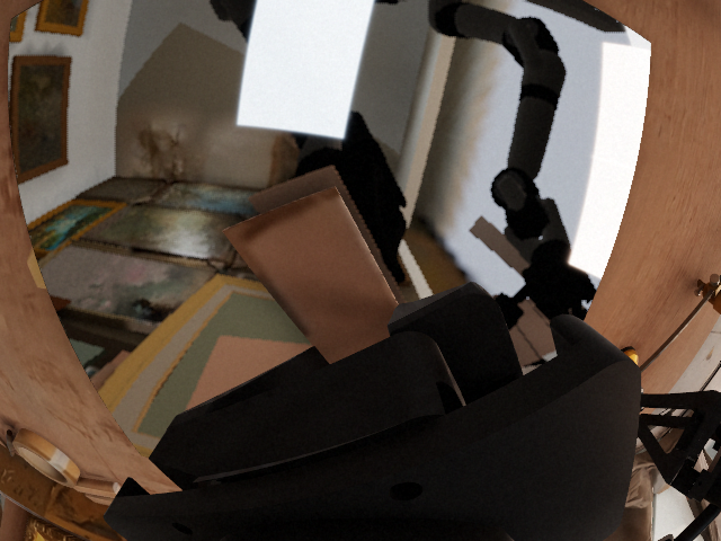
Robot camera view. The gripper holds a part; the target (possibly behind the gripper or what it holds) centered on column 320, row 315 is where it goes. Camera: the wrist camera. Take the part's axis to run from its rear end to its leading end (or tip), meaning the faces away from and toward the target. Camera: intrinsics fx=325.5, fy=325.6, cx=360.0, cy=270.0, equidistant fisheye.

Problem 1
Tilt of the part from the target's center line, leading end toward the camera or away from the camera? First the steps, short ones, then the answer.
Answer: If it were straight, the part would be seen about 38° from end-on
It's seen about 35° from end-on
Its rear end leans 38 - 35 = 3° toward the camera, so its leading end points away from the camera
Answer: Away
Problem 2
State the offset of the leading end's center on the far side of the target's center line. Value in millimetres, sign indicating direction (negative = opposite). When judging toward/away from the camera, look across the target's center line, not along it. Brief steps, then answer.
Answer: Leading end at (353, 325), target at (320, 315)
Gap along the axis ≈ 22.0 mm
Pushed straight on, it lands at (349, 296)
Its miss has a component of 17.3 px toward the camera
Scale that way ≈ 1.71 px/mm
Offset = 17.3 / 1.71 = 10.1 mm
Answer: -10.1
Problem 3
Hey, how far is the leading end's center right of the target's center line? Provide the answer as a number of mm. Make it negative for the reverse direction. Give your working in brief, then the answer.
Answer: Leading end at (353, 325), target at (320, 315)
Gap along the axis ≈ 22.0 mm
Pushed straight on, it lands at (349, 296)
Its miss has a component of 30.5 px right
Scale that way ≈ 2.08 px/mm
Offset = 30.5 / 2.08 = 14.7 mm
Answer: 14.7
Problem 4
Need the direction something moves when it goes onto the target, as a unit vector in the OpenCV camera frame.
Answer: [-0.10, -0.48, 0.87]
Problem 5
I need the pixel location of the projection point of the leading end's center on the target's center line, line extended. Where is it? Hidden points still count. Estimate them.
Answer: (319, 345)
